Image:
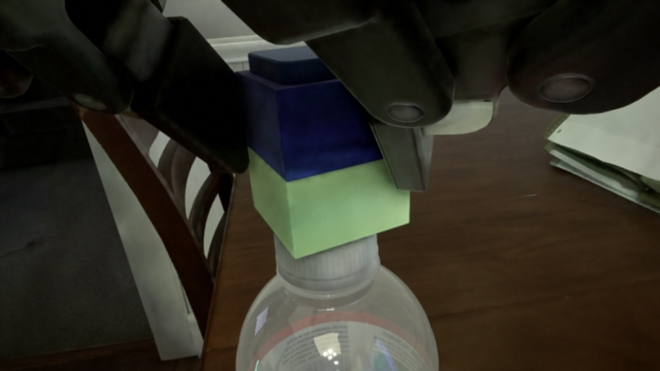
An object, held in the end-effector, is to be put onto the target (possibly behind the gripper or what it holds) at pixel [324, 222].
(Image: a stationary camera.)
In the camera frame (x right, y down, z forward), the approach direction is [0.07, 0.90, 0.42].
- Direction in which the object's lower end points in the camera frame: [0.06, 0.91, 0.40]
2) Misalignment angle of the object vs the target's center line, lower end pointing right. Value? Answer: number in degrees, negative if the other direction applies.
-1
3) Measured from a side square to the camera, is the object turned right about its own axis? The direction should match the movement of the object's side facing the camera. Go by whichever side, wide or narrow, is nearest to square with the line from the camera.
Yes
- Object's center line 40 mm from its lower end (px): (316, 63)
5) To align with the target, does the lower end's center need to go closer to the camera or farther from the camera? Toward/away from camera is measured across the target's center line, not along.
Closer
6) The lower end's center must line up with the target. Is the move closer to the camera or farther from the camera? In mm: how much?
Closer, 2.1 mm
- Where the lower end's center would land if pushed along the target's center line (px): (327, 218)
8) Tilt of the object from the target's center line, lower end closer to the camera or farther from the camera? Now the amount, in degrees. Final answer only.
Closer, 1°
